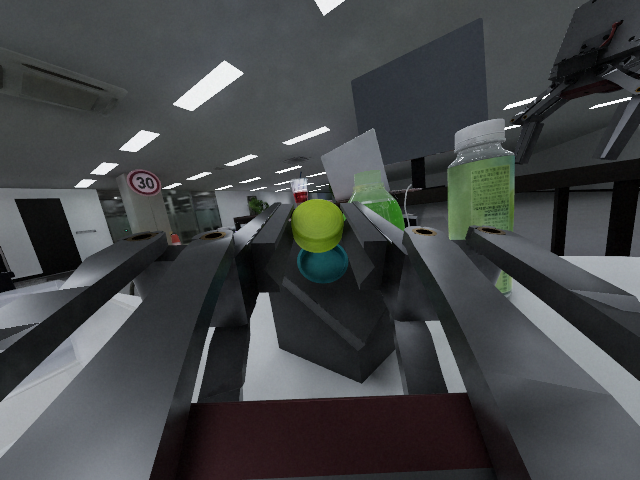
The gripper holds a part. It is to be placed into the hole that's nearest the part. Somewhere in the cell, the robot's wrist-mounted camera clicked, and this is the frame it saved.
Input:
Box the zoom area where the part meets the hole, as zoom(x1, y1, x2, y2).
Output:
zoom(250, 200, 380, 330)
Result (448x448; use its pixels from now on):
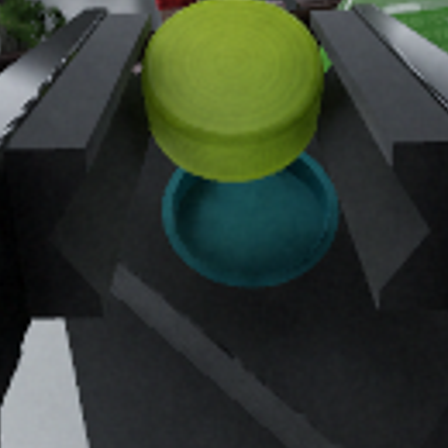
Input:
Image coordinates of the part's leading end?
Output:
(233, 105)
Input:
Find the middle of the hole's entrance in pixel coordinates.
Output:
(250, 205)
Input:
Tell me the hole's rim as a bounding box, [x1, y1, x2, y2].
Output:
[171, 143, 329, 277]
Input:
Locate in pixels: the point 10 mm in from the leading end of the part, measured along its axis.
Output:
(232, 72)
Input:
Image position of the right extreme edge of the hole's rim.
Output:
(329, 206)
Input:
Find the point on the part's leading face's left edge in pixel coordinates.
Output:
(147, 104)
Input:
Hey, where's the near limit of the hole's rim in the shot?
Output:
(249, 277)
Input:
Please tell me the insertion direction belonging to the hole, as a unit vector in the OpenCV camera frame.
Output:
[-0.01, 0.61, 0.79]
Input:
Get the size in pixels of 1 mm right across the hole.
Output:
4.7
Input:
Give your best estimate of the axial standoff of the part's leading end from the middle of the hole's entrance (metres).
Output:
0.0311 m
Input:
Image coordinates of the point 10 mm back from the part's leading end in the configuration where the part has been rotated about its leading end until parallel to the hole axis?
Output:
(233, 66)
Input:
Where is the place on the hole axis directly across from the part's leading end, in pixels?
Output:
(254, 112)
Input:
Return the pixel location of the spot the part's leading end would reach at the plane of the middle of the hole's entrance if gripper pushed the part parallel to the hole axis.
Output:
(233, 198)
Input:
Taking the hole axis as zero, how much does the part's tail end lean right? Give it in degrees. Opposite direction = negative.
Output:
-0.2
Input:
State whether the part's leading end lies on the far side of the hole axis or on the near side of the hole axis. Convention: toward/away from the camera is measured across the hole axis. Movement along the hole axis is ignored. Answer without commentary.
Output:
Far side
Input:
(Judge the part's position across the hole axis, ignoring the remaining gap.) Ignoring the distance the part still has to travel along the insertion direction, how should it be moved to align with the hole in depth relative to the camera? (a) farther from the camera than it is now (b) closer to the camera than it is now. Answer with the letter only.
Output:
b
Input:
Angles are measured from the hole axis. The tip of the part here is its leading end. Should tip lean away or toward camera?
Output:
toward
